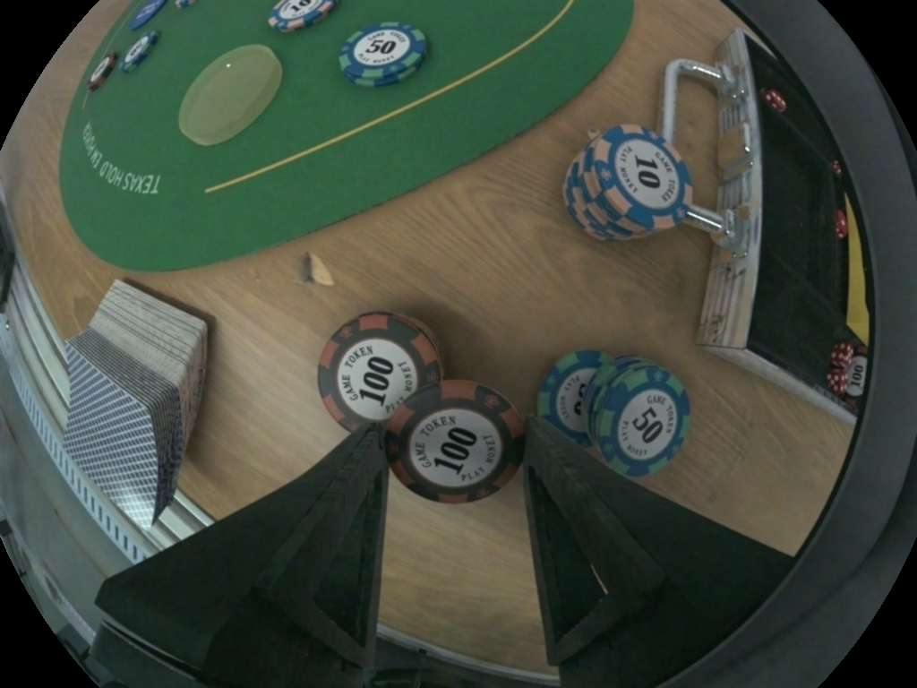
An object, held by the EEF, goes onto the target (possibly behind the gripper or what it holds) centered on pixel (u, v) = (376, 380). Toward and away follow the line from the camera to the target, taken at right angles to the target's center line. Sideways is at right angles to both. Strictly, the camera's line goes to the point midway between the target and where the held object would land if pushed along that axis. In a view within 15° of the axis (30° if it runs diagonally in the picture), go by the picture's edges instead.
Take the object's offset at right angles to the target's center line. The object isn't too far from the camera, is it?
Yes, it is.

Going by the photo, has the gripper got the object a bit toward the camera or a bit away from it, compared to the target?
A bit away from the camera, 5 mm.

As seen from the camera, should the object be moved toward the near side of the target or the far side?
near

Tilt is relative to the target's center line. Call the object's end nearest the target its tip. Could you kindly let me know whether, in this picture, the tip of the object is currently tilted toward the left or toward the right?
The tip is tilted toward the left.

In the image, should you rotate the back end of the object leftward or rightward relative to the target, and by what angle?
Leftward, 5°

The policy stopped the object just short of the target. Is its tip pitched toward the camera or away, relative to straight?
Its tip is pitched toward the camera.

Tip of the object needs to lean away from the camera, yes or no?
Yes

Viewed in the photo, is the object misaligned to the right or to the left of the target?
Right

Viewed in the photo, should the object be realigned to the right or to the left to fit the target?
Left
